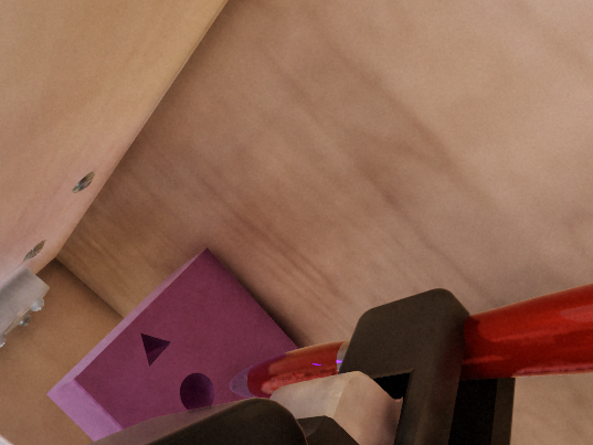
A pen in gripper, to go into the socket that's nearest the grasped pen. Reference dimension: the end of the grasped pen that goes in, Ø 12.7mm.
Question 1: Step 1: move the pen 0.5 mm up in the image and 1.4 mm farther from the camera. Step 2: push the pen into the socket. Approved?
No. That move goes the wrong way. Swing the pen's rear end 2.3° up in the image, pivoting on its leading end. Move the pen 0.5 mm up in the image and 1.4 mm closer to the camera. Then guide it straight in.
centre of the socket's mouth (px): (197, 392)
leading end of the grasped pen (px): (233, 385)
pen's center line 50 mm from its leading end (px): (345, 368)
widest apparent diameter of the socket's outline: 40 px
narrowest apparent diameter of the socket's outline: 35 px
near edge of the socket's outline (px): (180, 396)
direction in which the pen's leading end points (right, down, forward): [-0.56, 0.33, 0.76]
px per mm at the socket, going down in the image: 3.0
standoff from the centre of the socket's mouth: 22.4 mm
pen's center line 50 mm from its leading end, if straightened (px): (342, 359)
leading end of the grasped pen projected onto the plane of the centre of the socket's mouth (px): (201, 393)
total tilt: 2.3°
